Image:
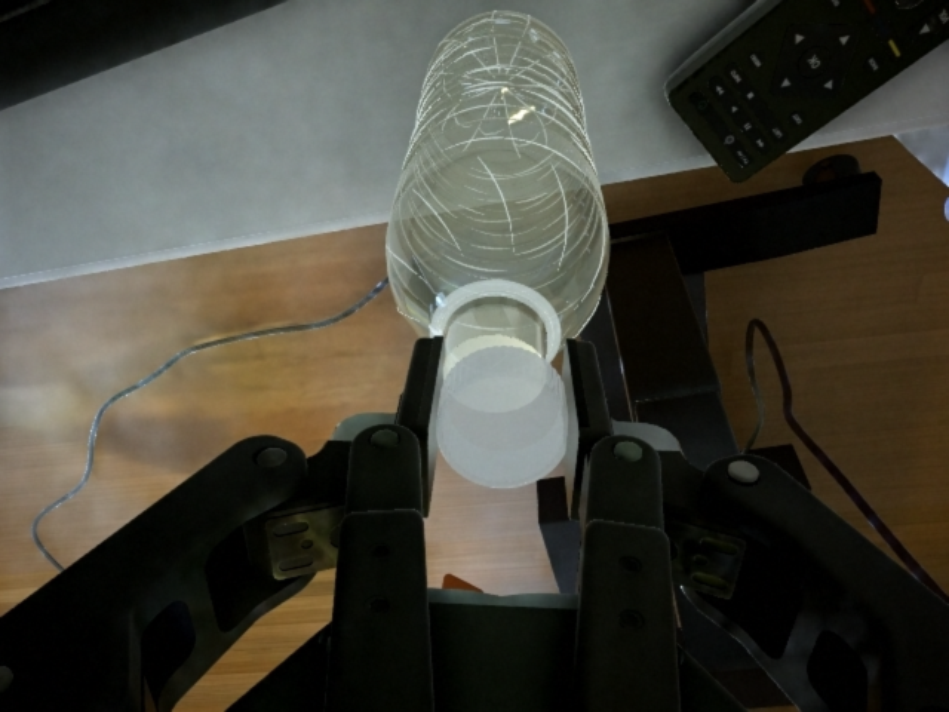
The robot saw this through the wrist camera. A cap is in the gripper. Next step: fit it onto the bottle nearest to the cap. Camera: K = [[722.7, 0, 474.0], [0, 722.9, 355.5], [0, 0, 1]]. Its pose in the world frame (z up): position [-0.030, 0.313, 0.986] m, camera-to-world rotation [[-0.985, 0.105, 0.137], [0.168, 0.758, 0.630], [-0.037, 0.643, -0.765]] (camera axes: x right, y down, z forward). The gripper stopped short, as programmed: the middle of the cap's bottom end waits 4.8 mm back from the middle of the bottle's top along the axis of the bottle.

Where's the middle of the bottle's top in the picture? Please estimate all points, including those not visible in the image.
x=494, y=375
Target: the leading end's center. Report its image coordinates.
x=503, y=403
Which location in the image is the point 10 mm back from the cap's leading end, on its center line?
x=503, y=426
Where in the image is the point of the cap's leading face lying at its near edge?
x=504, y=344
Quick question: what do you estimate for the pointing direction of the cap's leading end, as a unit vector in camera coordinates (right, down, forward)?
[0.04, -0.42, 0.91]
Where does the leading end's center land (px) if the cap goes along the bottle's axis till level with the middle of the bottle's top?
x=503, y=389
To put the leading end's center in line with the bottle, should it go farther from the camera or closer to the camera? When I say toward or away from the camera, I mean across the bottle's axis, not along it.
Closer
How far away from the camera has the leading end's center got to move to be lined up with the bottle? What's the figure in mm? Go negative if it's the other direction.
-4
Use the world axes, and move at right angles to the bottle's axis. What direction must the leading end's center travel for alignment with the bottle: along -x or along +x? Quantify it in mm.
+x, 1 mm
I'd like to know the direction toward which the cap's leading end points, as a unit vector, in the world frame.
[0.04, 0.26, -0.96]
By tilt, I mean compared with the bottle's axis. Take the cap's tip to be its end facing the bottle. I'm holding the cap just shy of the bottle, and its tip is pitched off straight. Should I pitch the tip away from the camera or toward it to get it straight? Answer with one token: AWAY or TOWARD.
TOWARD
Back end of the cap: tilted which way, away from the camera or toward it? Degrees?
Toward the camera, 15°
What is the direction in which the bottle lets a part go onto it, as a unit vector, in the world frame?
[0.00, 0.00, -1.00]
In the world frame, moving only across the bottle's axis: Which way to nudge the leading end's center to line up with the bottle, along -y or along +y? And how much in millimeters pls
-y, 5 mm
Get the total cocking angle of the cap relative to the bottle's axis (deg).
15°
